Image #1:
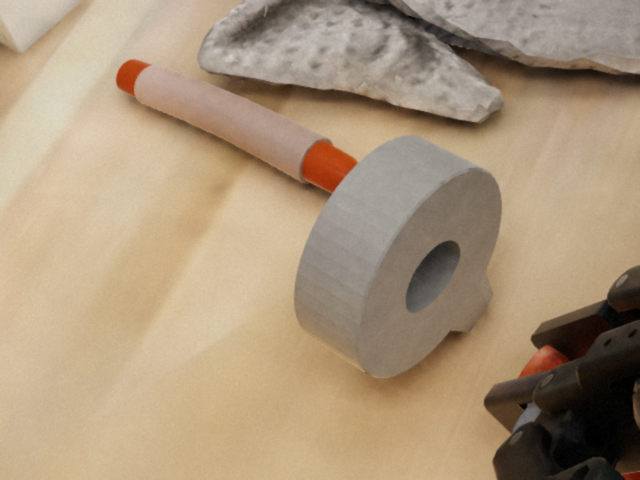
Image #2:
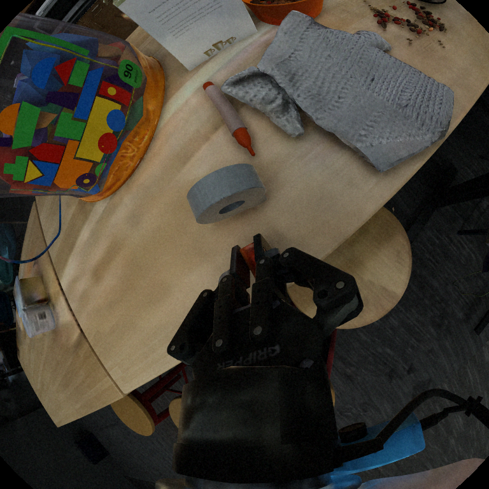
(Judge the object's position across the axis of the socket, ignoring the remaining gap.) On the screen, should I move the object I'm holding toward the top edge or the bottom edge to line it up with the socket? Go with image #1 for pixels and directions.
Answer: top
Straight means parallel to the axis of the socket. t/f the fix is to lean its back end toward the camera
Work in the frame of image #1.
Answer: true
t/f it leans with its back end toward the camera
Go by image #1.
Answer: false
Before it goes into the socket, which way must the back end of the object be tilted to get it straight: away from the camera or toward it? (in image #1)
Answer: The back end must be tilted 7° toward the camera.
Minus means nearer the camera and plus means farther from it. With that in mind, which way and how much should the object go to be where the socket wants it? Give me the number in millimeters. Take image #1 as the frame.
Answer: -10.4 mm
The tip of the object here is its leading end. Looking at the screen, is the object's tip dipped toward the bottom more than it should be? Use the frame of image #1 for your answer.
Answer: No
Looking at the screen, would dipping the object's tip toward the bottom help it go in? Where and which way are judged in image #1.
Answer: Yes
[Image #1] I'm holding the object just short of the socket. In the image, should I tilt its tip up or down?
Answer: Down
